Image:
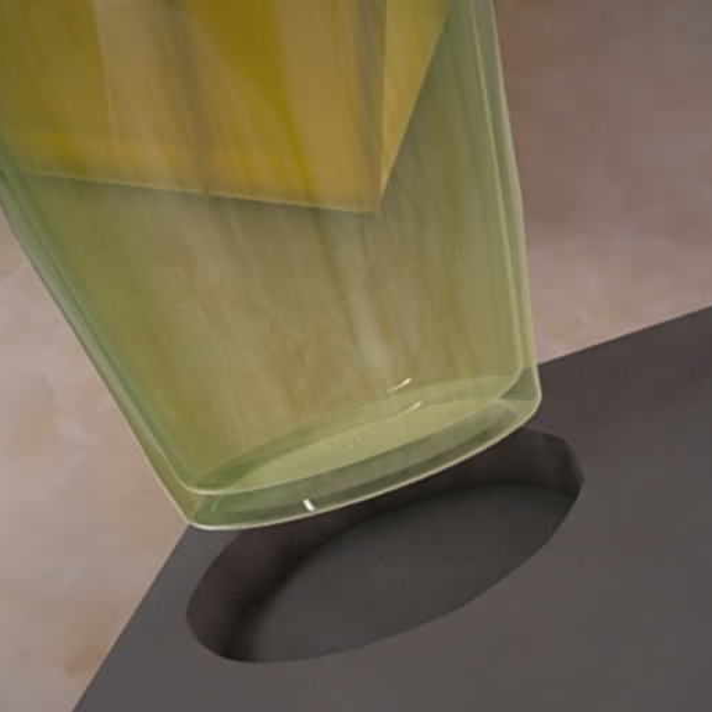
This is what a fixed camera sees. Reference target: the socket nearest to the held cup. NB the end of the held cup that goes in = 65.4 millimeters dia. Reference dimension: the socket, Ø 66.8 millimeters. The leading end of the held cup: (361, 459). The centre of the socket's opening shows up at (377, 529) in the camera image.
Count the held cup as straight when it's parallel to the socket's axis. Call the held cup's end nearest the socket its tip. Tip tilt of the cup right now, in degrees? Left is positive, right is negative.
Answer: +5°
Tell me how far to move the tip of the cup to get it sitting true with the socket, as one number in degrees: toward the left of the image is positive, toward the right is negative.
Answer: -5°
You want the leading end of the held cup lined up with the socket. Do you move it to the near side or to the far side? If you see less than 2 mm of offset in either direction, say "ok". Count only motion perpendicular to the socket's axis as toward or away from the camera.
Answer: Near side
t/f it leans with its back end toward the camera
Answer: false
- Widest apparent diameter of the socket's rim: 424 px
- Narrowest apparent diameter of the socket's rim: 175 px
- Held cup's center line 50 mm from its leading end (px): (259, 157)
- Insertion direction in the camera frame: [0.38, 0.83, 0.40]
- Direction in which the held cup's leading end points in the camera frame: [0.32, 0.91, 0.25]
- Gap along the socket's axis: 8.1 mm
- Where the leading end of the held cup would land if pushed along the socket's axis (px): (379, 500)
